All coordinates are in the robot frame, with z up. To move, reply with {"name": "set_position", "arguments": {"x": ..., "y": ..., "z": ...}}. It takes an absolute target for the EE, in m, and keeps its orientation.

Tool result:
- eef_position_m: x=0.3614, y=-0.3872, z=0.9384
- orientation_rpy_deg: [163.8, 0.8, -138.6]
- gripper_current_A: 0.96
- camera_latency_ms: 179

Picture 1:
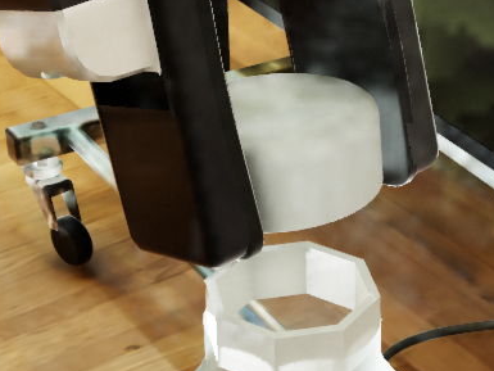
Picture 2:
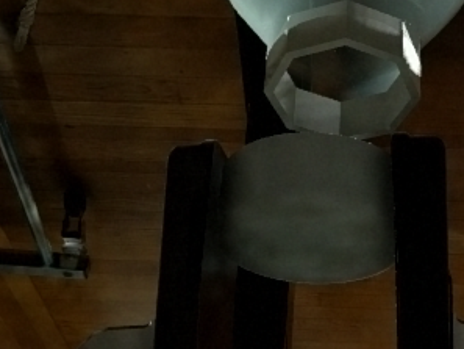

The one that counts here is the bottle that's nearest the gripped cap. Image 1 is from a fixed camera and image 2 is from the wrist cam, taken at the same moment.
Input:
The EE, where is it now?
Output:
x=0.3614, y=-0.3872, z=0.9384

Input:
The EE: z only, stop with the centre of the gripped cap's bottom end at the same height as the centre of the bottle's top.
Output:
{"name": "set_position", "arguments": {"x": 0.3614, "y": -0.3872, "z": 0.9278}}
